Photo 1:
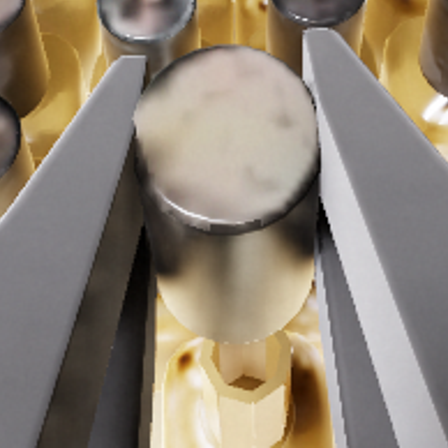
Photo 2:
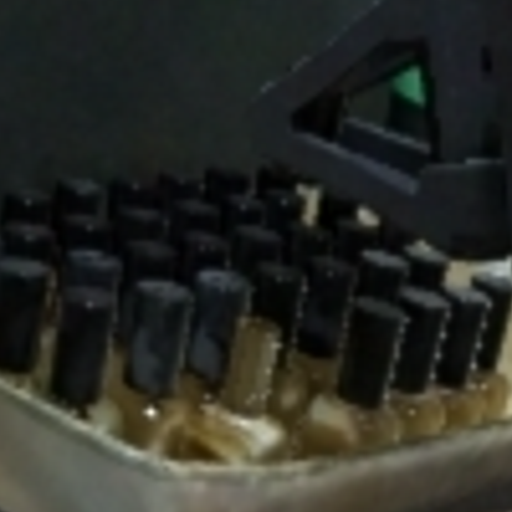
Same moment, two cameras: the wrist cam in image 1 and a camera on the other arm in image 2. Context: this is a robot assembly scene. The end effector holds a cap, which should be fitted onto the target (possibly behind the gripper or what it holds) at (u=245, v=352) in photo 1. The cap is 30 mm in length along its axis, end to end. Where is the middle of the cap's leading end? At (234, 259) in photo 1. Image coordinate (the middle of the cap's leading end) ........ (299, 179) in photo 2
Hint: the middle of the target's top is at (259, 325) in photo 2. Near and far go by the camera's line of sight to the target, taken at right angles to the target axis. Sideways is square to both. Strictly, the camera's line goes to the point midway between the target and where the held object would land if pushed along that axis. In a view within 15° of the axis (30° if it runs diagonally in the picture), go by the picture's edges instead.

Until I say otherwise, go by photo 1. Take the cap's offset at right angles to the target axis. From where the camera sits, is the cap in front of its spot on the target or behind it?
in front

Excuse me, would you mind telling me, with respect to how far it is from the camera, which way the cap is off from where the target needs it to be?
Too near the camera

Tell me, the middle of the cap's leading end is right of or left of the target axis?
Left

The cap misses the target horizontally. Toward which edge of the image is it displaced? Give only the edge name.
left

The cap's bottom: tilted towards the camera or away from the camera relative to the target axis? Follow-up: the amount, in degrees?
Away, 1°

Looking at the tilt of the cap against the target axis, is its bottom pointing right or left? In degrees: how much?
0°

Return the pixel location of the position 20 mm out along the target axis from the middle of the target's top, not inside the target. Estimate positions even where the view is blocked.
(244, 296)

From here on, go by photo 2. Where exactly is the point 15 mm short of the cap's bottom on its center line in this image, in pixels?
(309, 125)

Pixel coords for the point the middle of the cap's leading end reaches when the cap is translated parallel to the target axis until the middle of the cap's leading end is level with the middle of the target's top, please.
(270, 332)

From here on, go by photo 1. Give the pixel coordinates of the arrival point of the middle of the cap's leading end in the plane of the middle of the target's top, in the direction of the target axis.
(239, 391)

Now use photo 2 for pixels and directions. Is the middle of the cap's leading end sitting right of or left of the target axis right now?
Right

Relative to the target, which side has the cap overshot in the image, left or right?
Right
